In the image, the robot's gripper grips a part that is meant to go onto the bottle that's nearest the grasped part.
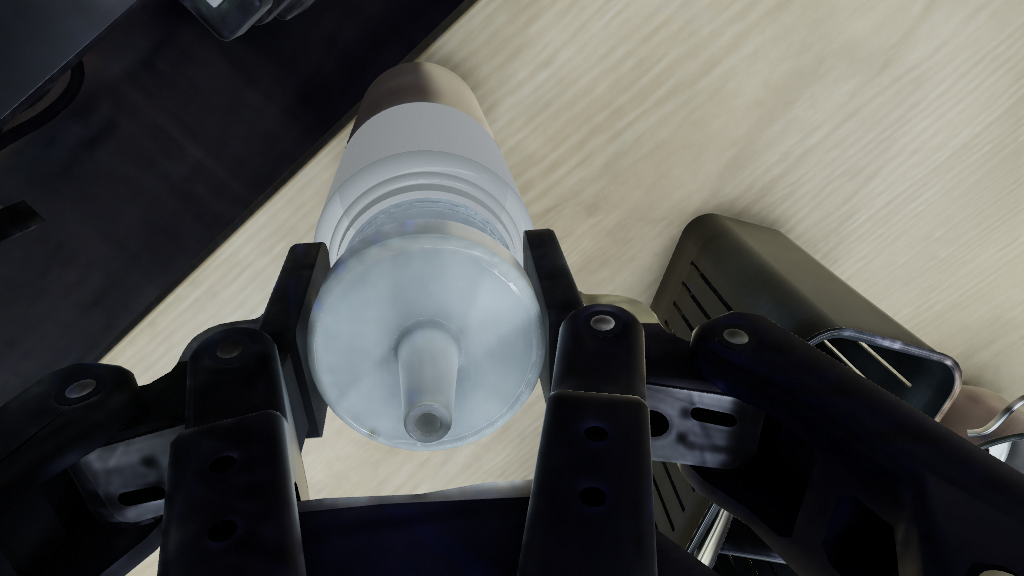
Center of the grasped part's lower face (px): (428, 326)
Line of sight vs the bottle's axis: 26°
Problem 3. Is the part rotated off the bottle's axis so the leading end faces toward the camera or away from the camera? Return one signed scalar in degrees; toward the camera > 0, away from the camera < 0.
-7
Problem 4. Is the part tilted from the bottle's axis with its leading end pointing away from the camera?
Yes
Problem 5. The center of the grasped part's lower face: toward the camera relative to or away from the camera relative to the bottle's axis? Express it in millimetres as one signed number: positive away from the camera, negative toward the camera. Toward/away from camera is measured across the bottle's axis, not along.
+0.2
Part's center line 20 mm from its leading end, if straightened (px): (431, 390)
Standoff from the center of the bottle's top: 14.2 mm
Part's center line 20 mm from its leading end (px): (428, 377)
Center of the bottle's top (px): (429, 290)
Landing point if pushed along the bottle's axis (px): (427, 291)
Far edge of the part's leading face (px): (432, 423)
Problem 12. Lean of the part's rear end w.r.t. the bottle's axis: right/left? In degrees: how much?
1° left
